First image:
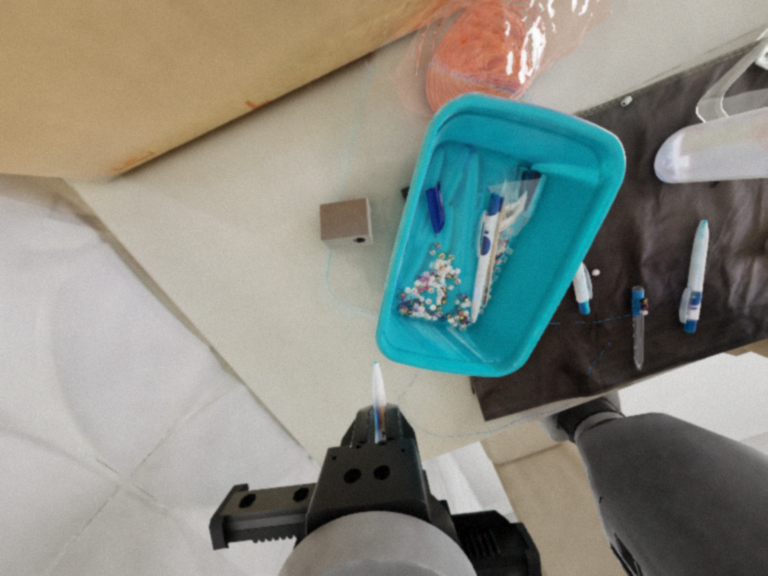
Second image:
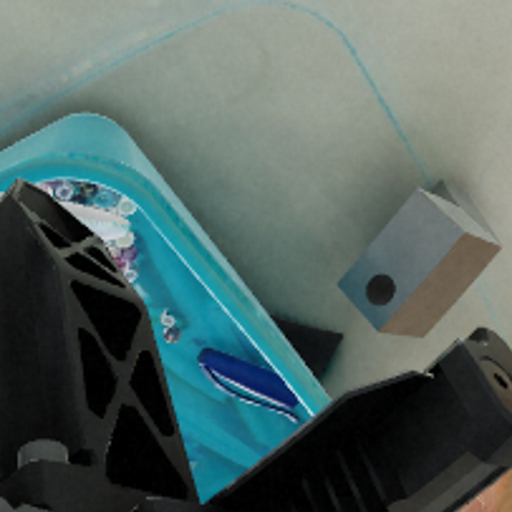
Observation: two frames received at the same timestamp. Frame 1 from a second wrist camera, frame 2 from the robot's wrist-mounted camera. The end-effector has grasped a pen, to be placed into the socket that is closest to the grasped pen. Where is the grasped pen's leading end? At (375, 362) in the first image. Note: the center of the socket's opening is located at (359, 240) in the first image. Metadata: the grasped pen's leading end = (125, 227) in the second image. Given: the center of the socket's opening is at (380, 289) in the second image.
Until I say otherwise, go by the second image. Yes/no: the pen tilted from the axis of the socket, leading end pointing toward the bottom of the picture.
no

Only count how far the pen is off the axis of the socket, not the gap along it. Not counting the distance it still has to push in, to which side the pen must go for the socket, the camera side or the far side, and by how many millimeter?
To the camera side, 8 mm.

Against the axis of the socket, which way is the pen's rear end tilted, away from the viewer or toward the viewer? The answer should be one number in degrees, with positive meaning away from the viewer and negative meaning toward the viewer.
-9

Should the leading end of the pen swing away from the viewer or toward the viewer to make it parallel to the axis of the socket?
toward

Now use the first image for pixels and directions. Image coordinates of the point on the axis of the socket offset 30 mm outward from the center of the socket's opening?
(362, 274)

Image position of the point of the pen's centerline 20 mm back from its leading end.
(378, 389)

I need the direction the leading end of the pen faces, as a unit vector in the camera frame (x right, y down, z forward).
[-0.10, -0.91, 0.40]

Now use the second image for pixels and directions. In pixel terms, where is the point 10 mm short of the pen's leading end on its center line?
(94, 225)

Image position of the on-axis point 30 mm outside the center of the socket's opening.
(328, 278)

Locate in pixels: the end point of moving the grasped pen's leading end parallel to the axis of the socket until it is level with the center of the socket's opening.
(356, 285)

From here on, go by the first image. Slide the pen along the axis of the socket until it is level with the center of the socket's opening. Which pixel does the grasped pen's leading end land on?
(366, 242)
